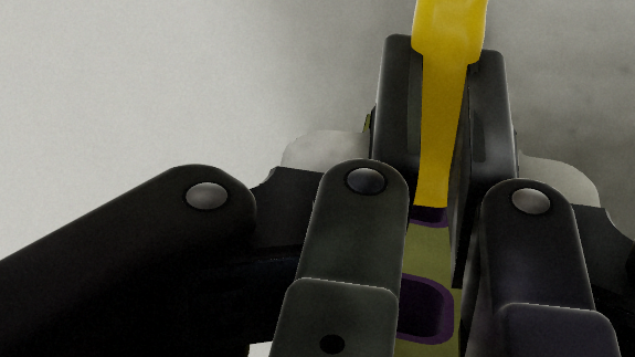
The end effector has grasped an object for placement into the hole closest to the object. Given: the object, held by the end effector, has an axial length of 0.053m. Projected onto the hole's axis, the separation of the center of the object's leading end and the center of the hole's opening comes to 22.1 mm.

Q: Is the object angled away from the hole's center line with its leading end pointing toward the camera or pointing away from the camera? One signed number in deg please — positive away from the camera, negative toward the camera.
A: +9

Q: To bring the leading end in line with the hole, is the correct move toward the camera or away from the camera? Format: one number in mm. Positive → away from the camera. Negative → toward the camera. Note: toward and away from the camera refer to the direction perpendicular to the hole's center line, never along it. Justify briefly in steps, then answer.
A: Leading end at (425, 194), hole at (399, 303)
Gap along the axis ≈ 22.1 mm
Pushed straight in, it lands at (400, 293)
Its miss has a component of 10.3 px away from the camera
Scale that way ≈ 3.02 px/mm
Offset = 10.3 / 3.02 = 3.4 mm
Answer: -3.4

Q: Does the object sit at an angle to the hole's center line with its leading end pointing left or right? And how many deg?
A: Right, 5°
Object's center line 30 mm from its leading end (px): (444, 51)
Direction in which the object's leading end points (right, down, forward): [-0.08, 0.86, 0.50]
